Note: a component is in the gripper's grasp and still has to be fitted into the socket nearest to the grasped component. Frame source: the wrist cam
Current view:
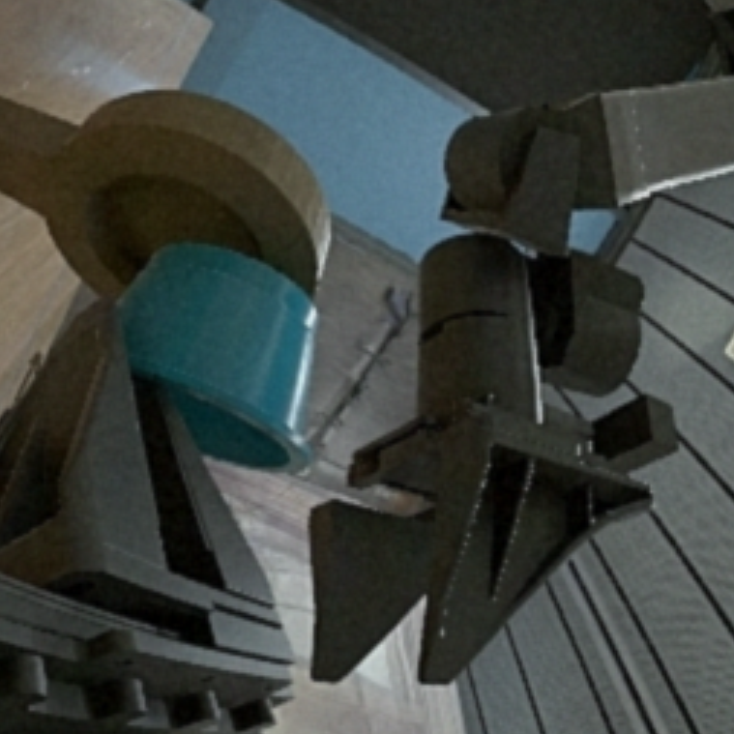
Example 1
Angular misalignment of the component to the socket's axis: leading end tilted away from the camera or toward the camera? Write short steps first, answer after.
If it were straight, the component would be seen about 52° from end-on
It's seen about 65° from end-on
Its rear end leans 65 - 52 = 13° away from the camera, so its leading end points toward the camera
So: toward

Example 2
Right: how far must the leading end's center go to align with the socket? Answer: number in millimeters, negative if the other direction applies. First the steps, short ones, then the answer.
Leading end at (232, 296), socket at (171, 250)
Gap along the axis ≈ 8.2 mm
Pushed straight in, it lands at (240, 277)
Its miss has a component of 73.6 px right
Scale that way ≈ 3.18 px/mm
Offset = 73.6 / 3.18 = 23.1 mm
So: -23.1

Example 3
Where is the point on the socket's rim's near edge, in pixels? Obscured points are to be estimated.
(196, 185)

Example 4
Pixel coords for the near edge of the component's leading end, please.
(255, 259)

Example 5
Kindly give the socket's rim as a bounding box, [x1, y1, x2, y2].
[84, 173, 264, 314]

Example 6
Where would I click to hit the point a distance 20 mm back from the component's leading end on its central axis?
(208, 353)

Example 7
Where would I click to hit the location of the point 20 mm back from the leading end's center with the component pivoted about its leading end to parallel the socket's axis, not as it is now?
(212, 347)
